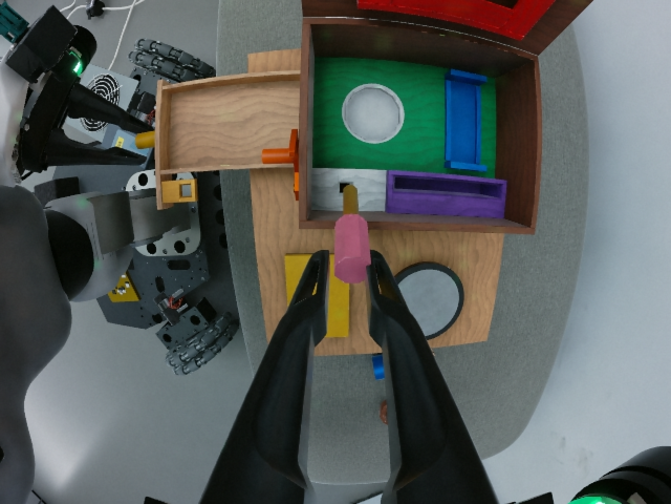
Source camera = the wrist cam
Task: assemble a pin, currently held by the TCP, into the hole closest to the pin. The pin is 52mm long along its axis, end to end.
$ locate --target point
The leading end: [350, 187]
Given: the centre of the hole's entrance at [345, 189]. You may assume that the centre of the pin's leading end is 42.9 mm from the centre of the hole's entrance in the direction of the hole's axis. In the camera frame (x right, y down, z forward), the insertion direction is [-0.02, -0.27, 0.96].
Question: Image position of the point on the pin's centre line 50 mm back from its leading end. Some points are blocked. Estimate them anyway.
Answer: [352, 266]

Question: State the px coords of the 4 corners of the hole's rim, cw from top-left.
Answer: [338, 181], [352, 182], [352, 196], [338, 195]

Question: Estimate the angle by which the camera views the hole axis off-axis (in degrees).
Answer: 4.7°

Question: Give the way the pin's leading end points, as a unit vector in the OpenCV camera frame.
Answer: [0.03, -0.65, 0.76]

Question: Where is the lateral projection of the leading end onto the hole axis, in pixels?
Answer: [351, 194]

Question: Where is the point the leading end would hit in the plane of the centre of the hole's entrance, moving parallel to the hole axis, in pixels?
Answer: [344, 183]

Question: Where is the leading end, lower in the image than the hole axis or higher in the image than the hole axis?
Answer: Higher

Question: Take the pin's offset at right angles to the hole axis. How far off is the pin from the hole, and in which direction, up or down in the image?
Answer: 3.1 mm up

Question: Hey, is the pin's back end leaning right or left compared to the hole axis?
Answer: Left

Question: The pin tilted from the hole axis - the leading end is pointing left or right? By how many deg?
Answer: Right, 2.7°

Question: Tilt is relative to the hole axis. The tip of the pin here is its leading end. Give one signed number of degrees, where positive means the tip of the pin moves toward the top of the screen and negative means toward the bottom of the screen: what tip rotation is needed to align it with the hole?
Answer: -25.1

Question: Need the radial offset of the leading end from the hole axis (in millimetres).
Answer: 3.1 mm
